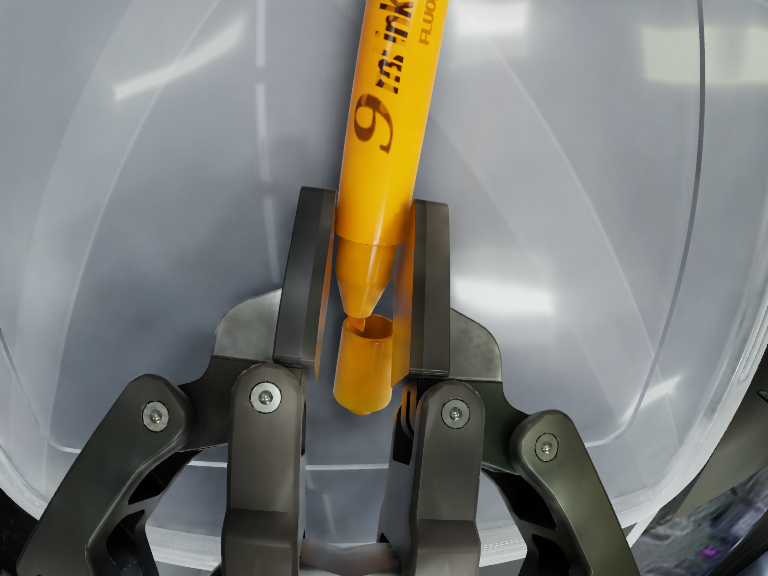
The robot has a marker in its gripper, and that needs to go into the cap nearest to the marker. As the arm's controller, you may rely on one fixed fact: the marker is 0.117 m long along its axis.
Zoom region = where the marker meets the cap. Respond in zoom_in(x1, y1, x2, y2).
zoom_in(270, 230, 440, 400)
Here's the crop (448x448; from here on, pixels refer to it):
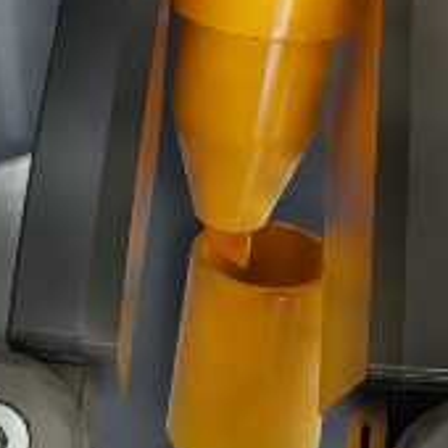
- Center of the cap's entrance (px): (266, 253)
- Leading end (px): (229, 261)
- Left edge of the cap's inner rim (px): (202, 245)
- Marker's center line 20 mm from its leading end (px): (257, 75)
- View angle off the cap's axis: 60°
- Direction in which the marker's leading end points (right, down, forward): [-0.16, 0.90, 0.40]
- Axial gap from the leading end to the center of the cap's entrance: 2.2 mm
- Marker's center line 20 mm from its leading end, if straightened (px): (251, 73)
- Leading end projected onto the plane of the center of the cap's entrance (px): (227, 279)

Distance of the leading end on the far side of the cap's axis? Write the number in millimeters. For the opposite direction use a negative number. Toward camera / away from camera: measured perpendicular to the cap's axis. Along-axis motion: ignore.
-6.3
